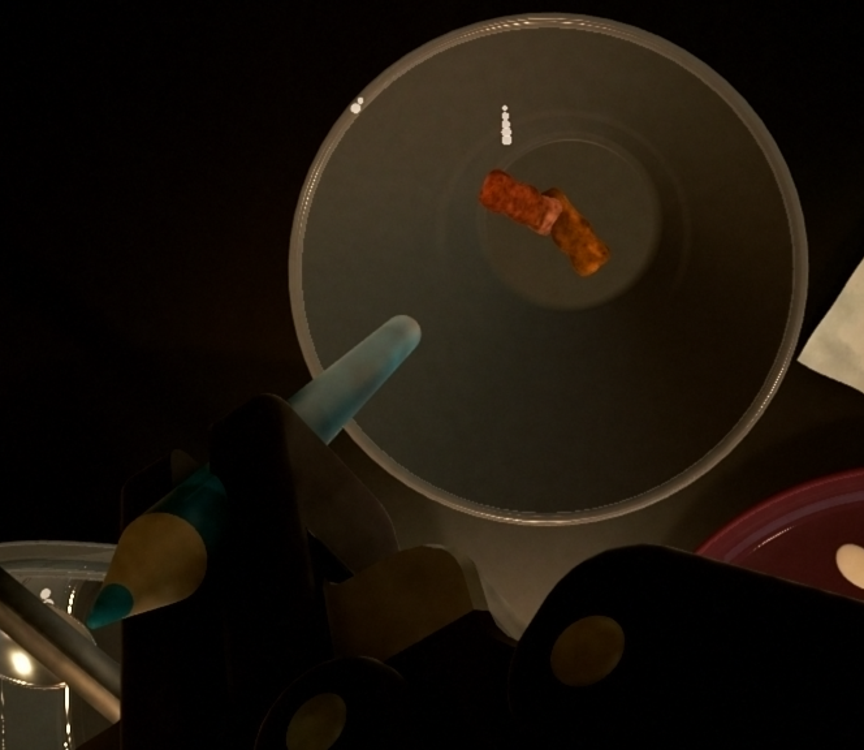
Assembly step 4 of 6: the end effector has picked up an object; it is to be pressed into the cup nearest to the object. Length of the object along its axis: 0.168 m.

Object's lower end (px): (403, 333)
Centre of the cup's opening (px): (538, 278)
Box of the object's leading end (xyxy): [384, 314, 421, 351]
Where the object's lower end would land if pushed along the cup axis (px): (405, 330)

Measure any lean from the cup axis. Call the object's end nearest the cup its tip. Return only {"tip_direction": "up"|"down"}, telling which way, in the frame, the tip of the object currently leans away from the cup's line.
{"tip_direction": "down"}

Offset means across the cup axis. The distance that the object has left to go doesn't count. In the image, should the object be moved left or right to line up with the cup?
Right

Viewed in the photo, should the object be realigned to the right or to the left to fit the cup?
Right

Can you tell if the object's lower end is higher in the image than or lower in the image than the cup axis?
Lower

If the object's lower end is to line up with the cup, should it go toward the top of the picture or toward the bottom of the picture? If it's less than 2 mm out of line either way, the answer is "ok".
Up

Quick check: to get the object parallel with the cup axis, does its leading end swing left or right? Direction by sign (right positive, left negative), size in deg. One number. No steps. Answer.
2
